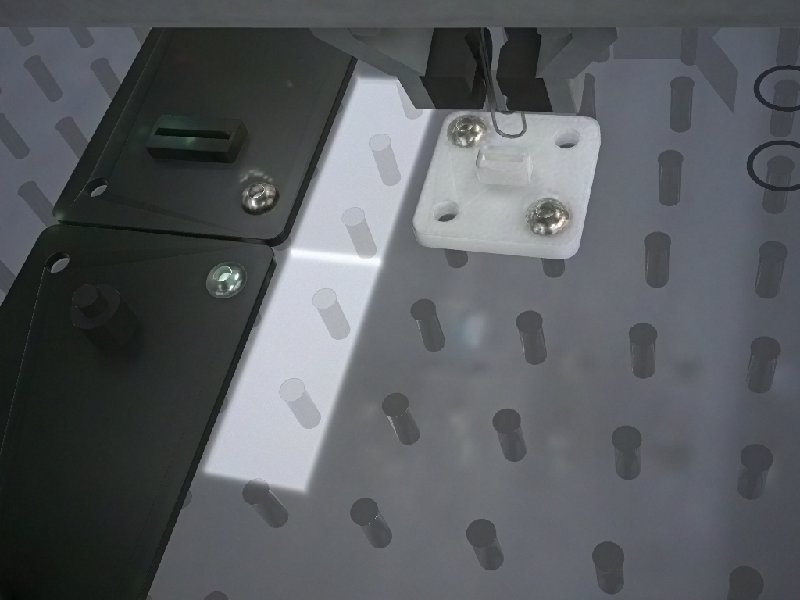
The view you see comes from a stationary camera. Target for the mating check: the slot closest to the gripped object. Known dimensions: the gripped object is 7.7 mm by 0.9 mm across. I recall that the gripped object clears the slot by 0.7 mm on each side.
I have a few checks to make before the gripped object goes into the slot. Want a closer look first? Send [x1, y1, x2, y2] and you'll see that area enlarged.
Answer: [410, 40, 590, 220]
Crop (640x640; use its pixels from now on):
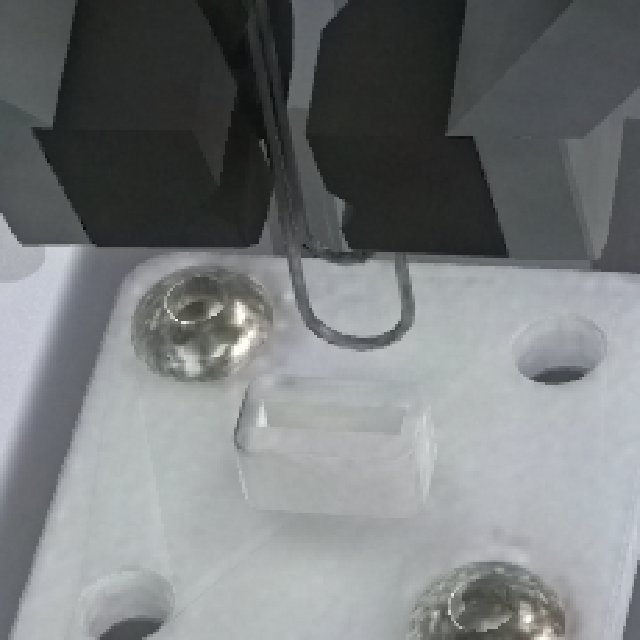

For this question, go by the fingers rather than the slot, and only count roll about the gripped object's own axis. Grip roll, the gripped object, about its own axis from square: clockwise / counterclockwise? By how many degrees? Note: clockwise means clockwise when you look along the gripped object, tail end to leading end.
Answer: 0.3° counterclockwise

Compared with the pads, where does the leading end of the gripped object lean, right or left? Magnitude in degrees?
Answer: 0.0°

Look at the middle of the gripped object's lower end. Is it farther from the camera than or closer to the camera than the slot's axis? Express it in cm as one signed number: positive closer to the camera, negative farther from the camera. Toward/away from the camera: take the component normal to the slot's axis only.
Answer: 0.2

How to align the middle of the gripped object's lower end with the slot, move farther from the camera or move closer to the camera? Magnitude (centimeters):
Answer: 0.2 cm farther

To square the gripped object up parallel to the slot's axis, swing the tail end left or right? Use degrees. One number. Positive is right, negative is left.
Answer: 0.3

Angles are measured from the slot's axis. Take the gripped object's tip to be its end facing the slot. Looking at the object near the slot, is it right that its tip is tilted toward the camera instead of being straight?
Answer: Yes

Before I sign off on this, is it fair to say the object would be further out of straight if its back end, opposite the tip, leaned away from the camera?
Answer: Yes

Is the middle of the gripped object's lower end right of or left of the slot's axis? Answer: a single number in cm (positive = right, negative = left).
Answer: 0.3

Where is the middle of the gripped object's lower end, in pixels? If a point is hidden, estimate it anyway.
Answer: [362, 349]

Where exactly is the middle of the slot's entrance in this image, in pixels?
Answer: [329, 415]

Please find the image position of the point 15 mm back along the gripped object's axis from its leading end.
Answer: [332, 177]

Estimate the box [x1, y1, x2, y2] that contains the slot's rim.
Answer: [255, 398, 404, 432]

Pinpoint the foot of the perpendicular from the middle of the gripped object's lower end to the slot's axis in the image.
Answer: [315, 338]

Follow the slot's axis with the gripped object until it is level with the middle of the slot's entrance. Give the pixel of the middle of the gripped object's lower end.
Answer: [375, 426]

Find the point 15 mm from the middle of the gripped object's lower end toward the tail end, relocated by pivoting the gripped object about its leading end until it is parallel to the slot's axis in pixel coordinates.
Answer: [334, 182]
